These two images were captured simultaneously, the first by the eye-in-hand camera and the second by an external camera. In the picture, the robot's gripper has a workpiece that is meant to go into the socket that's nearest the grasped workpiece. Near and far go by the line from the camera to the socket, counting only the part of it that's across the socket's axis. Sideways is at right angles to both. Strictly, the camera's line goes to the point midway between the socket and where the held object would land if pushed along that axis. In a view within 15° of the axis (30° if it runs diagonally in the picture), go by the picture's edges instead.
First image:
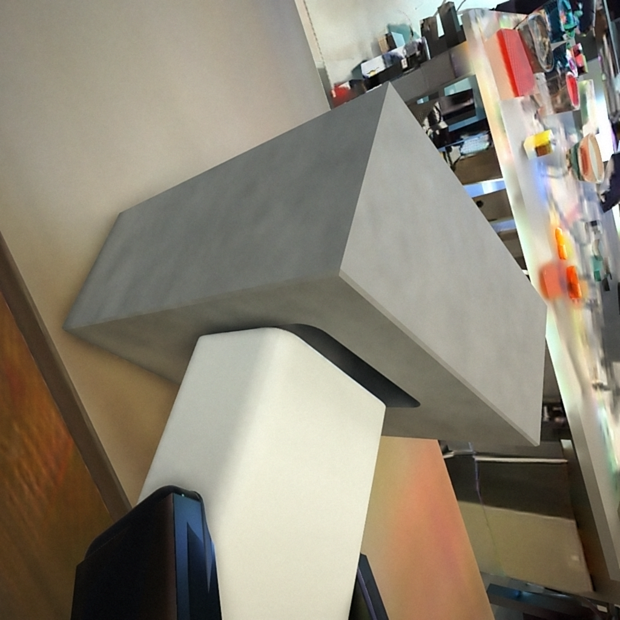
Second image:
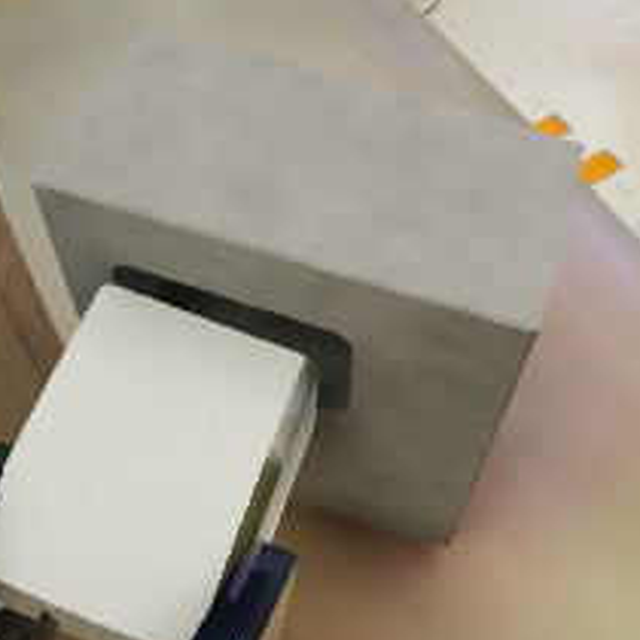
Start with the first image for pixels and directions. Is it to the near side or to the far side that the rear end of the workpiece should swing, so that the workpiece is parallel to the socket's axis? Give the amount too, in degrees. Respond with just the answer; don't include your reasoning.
Far side, 1°
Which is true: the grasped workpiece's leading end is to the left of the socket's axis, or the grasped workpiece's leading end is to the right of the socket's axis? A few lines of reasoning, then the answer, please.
Leading end at (298, 372), socket at (325, 372)
Gap along the axis ≈ 1.4 mm
Pushed straight in, it lands at (300, 365)
Its miss has a component of 26.2 px left
Scale that way ≈ 4.96 px/mm
Offset = 26.2 / 4.96 = 5.3 mm
=> Left
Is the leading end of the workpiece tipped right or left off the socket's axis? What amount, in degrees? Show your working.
Leading end at (298, 372)
30 mm back along its center line: (255, 530)
If it were straight, that would be at (254, 529)
The difference has a component of 0.8 px right
At about 5.69 px/mm, that's 0.8 / 5.69 = 0.1 mm
Its rear end leans asin(0.1 / 30) = 0° that way
=> 0°
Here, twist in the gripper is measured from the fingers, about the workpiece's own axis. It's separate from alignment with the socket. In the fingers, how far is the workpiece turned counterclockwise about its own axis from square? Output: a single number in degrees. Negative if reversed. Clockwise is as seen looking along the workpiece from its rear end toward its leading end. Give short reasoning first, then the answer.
Across its leading end, its midline runs from (257, 373) to (345, 370)
Square in the fingers, that would run from (258, 373) to (345, 369)
So it's rolled about 1° clockwise
=> -1
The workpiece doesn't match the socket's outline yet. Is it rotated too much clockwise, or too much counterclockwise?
It's rotated too much clockwise.
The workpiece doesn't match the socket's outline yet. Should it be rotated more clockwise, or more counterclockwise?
It should be rotated more counterclockwise.
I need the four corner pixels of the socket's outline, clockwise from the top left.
(213, 333), (310, 320), (429, 408), (335, 406)
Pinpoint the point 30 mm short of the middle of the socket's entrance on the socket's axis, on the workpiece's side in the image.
(285, 529)
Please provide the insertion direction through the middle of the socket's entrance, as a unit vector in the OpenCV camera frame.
[0.25, -0.87, 0.42]
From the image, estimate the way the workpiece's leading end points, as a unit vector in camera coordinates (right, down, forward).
[0.24, -0.87, 0.43]
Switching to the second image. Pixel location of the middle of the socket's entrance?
(231, 342)
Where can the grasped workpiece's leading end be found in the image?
(209, 355)
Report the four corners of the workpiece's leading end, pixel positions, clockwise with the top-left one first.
(96, 276), (323, 355), (316, 425), (116, 354)
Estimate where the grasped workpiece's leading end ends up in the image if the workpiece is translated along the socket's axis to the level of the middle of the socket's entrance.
(212, 348)
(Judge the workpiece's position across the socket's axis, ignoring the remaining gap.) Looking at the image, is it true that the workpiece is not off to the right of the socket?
Yes
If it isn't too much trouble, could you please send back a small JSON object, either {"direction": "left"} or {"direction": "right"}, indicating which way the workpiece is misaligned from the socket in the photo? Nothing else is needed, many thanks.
{"direction": "left"}
